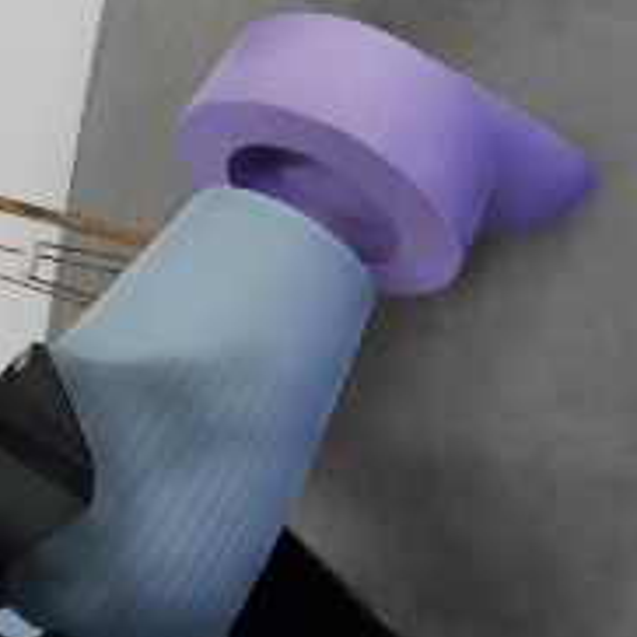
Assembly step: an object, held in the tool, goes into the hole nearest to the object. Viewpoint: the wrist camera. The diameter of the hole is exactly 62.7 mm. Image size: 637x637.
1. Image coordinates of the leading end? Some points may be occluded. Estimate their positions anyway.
(282, 252)
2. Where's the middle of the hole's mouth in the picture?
(311, 209)
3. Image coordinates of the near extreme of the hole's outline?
(334, 168)
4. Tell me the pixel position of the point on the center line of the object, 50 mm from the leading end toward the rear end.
(186, 405)
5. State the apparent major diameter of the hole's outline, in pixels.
194 px
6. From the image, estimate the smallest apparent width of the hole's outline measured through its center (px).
83 px
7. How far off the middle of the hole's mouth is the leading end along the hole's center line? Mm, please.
25 mm
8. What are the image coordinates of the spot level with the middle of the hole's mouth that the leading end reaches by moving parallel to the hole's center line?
(322, 182)
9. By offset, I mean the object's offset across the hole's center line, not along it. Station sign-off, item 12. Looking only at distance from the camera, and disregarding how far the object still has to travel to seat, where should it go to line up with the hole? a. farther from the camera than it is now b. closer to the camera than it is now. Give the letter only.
a
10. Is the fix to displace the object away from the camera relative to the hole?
Yes
